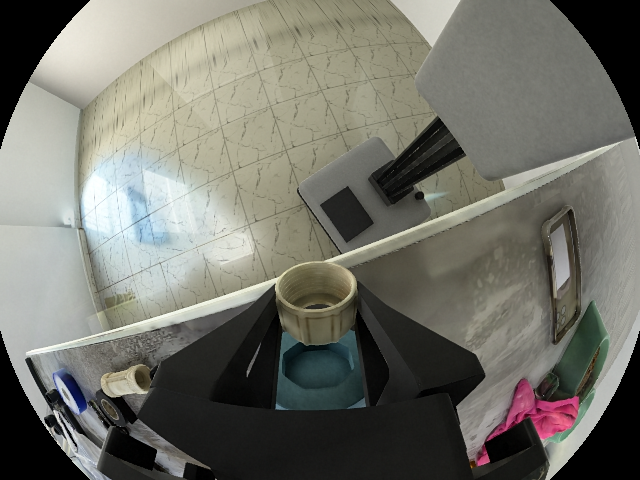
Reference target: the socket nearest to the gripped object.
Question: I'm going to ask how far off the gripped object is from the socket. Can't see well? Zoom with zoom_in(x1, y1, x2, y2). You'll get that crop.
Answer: zoom_in(190, 240, 390, 440)
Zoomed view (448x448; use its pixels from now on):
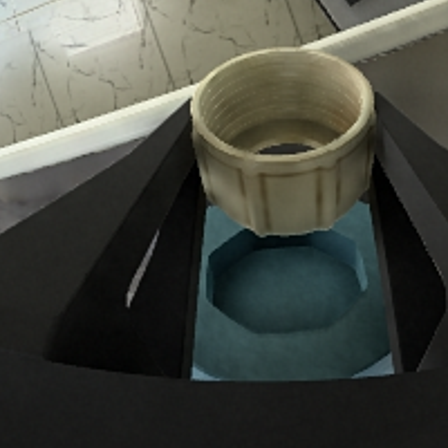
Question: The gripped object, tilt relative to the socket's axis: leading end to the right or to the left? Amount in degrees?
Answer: right, 0.7°
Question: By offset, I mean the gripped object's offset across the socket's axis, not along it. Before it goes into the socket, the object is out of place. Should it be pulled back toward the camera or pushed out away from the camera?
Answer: Pulled back
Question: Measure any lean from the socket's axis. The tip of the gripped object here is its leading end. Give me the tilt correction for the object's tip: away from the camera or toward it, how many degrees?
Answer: Toward the camera, 10.6°
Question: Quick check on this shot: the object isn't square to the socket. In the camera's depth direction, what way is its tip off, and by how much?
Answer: Away from the camera, 10.6°
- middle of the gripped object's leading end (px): (287, 177)
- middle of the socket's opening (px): (284, 271)
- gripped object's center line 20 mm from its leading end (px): (282, 114)
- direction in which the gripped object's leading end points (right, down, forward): [0.05, 0.88, 0.47]
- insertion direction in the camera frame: [0.05, 0.95, 0.29]
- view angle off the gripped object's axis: 42.4°
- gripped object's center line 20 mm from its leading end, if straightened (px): (283, 104)
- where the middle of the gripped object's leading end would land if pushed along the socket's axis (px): (293, 259)
